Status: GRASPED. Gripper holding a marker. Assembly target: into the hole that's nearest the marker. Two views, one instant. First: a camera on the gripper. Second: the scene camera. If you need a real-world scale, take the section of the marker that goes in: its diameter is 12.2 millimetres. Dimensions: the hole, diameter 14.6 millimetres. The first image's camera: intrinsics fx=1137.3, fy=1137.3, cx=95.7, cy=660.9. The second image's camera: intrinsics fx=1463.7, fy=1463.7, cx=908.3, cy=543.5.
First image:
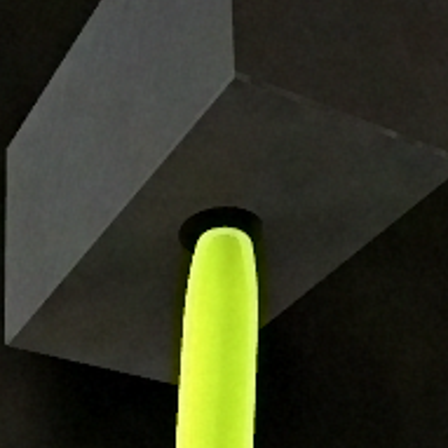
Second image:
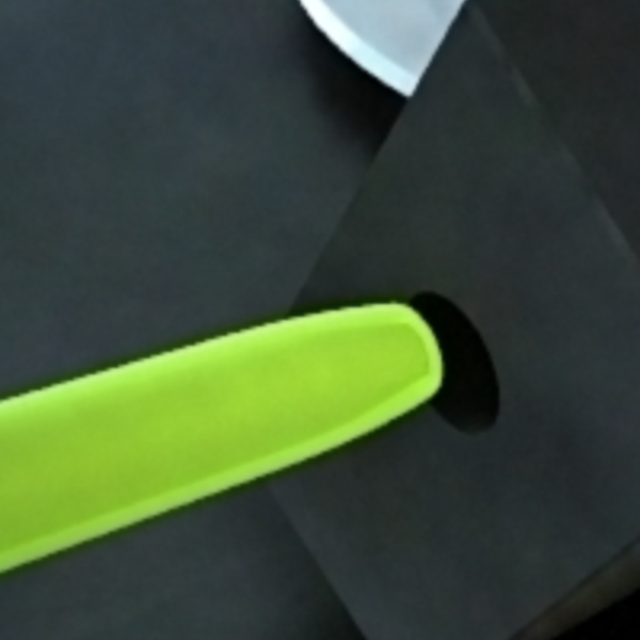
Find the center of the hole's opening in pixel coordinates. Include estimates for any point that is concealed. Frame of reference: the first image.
(221,233)
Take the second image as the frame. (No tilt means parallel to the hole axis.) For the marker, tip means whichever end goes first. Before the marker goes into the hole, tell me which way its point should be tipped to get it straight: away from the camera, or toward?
Away
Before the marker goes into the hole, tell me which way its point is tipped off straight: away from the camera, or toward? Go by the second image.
Toward
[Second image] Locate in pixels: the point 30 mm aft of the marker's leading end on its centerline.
(89,457)
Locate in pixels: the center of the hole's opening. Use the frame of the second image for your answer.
(450,364)
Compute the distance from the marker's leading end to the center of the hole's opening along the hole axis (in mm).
4 mm
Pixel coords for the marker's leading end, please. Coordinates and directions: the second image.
(420,347)
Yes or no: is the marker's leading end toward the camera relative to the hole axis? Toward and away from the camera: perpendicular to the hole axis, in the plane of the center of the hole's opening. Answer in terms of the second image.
yes
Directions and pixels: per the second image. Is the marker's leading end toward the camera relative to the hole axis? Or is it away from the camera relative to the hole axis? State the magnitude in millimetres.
toward, 3 mm
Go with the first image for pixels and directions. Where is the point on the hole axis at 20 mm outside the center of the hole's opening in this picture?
(225,340)
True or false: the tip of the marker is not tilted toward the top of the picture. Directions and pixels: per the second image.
True
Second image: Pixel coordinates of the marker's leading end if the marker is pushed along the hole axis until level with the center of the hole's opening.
(453,335)
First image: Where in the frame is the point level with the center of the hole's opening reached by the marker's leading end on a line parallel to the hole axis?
(223,220)
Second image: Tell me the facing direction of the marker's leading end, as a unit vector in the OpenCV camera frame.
[0.68, -0.38, 0.63]
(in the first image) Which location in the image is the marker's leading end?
(224,239)
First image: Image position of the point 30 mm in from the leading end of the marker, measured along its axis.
(216,407)
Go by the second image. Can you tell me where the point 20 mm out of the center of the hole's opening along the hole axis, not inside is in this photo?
(261,439)
